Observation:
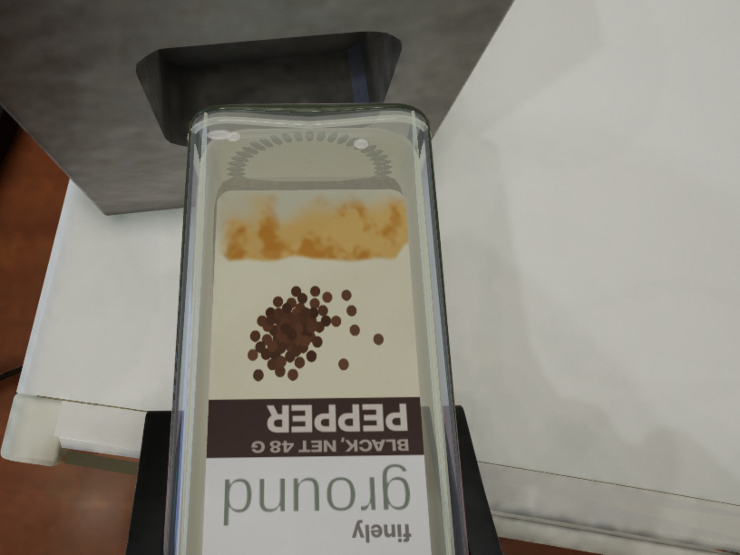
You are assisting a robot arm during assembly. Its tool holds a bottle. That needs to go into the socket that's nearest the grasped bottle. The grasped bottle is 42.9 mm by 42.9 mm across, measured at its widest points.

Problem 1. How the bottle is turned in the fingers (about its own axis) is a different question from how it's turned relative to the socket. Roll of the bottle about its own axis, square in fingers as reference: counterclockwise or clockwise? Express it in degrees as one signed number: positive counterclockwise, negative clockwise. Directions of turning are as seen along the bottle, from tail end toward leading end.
+2
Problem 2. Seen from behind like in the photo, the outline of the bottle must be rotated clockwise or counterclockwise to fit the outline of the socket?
clockwise
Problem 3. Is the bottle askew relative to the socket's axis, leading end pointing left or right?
right
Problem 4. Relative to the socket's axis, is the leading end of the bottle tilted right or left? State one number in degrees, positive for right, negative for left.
+6
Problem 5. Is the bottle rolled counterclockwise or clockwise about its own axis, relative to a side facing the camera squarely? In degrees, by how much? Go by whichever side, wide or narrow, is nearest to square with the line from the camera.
clockwise, 1 degree
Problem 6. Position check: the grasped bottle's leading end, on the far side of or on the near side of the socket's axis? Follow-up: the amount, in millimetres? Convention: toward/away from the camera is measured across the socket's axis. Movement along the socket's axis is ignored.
far side, 0.7 mm
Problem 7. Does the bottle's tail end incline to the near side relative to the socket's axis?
yes
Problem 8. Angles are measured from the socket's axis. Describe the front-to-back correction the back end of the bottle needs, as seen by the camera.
Leaning away from the camera
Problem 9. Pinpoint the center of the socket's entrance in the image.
[272, 97]
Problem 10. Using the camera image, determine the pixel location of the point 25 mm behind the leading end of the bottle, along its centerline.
[311, 277]
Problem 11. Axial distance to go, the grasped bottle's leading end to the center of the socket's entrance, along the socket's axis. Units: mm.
12.9 mm
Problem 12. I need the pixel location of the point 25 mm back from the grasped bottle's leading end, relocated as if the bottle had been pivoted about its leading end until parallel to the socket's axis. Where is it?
[325, 281]
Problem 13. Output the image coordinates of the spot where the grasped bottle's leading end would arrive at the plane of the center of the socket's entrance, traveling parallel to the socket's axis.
[301, 95]
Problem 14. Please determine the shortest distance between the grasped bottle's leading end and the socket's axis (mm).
6.0 mm
